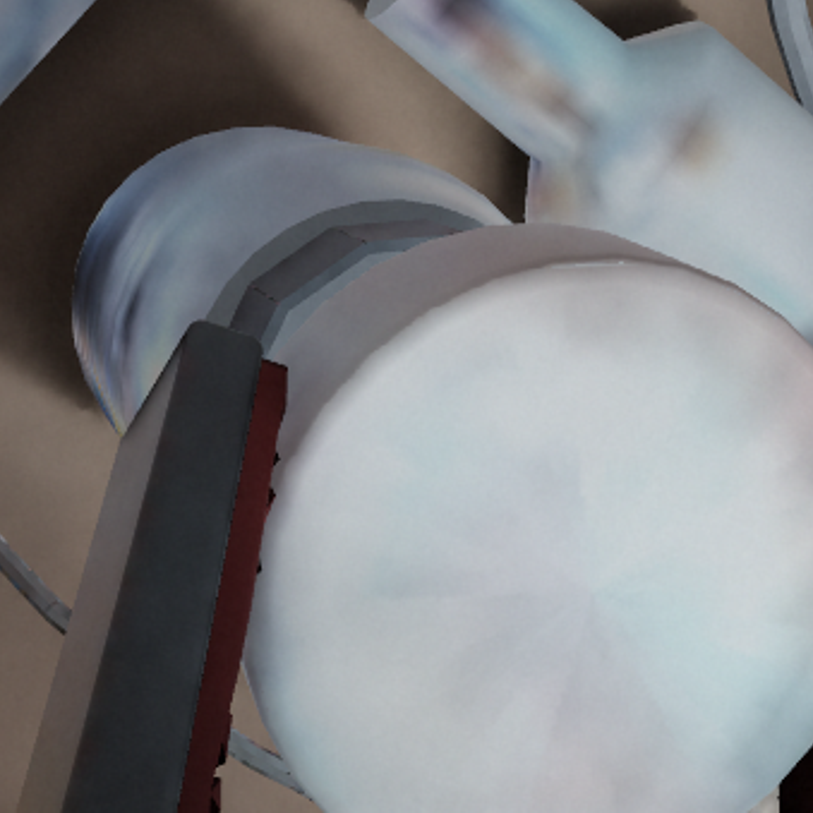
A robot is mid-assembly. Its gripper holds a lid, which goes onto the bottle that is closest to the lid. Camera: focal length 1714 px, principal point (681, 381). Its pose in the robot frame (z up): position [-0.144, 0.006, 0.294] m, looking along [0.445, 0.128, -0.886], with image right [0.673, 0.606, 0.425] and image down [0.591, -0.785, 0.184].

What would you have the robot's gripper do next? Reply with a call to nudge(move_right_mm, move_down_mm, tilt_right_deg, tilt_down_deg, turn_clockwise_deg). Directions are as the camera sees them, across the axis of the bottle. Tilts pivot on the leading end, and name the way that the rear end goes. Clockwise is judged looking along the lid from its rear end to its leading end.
nudge(7.9, 4.0, 3, -2, 0)

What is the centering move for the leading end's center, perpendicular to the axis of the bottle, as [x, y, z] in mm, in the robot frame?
[8.6, 2.3, 0.0]
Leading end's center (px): (516, 515)
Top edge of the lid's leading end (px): (514, 220)
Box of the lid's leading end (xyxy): [211, 220, 783, 790]
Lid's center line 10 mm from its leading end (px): (552, 551)
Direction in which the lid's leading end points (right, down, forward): [-0.37, -0.22, 0.90]
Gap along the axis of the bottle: 52.2 mm
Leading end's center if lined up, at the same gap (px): (602, 548)
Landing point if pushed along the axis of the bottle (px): (360, 398)
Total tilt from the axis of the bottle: 3.8°
